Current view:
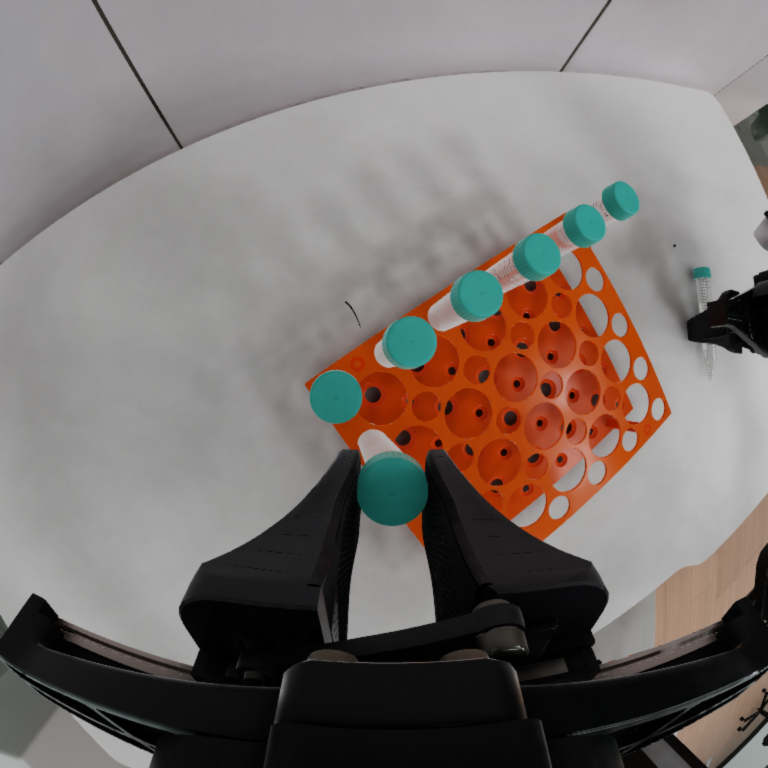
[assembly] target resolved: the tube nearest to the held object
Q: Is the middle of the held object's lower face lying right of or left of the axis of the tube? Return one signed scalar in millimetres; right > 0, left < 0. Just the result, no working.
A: -4.2
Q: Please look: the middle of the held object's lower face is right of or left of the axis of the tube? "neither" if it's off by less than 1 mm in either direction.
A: left
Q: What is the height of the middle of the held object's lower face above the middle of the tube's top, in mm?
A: 33.4 mm
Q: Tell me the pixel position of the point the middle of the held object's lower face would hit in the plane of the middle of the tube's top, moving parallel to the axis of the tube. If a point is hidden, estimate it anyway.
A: [380, 461]
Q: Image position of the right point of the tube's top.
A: [412, 469]
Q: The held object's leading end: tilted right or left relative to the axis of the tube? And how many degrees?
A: right, 7°
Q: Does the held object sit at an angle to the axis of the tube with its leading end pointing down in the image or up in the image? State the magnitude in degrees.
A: down, 3°
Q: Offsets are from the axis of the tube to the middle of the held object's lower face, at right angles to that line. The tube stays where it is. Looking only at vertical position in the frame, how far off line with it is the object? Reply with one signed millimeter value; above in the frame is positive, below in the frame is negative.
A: +3.8 mm
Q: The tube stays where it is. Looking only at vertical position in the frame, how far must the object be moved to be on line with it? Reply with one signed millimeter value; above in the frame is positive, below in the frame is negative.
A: -3.8 mm
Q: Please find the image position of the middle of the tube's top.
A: [390, 470]
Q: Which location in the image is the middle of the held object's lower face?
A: [391, 485]
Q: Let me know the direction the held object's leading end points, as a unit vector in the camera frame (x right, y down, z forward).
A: [0.00, 0.04, 1.00]
